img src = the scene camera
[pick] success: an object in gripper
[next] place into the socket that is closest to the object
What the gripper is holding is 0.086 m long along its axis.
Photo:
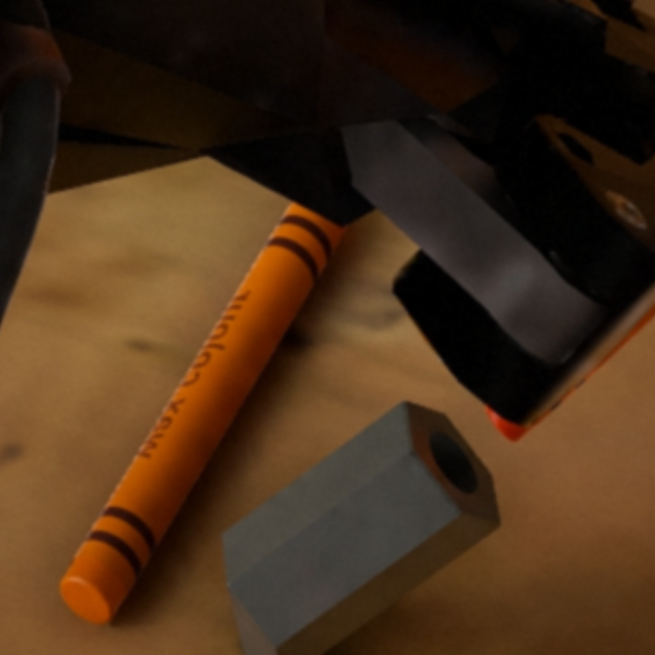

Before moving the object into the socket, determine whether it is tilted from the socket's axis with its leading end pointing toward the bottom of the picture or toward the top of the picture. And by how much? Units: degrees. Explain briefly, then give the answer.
Leading end at (498, 424)
10 mm back along its center line: (550, 376)
If it were straight, that would be at (554, 383)
The difference has a component of 8.2 px toward the top of the picture
At about 7.26 px/mm, that's 8.2 / 7.26 = 1.1 mm
Its back end leans asin(1.1 / 10) = 6° that way, so its leading end points toward the bottom of the picture
Final answer: Down, 6°

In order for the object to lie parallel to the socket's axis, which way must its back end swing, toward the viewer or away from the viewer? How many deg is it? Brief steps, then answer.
If it were straight, the object would be seen about 71° from end-on
It's seen about 77° from end-on
Its back end leans 77 - 71 = 6° away from the viewer, so its leading end points toward the viewer
Final answer: Toward, 6°

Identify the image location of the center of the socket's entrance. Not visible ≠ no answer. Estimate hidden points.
(453, 462)

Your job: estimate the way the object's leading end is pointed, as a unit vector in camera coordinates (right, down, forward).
[-0.71, 0.66, 0.23]

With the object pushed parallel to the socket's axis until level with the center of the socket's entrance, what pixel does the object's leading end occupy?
(451, 458)

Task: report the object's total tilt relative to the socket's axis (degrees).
9°
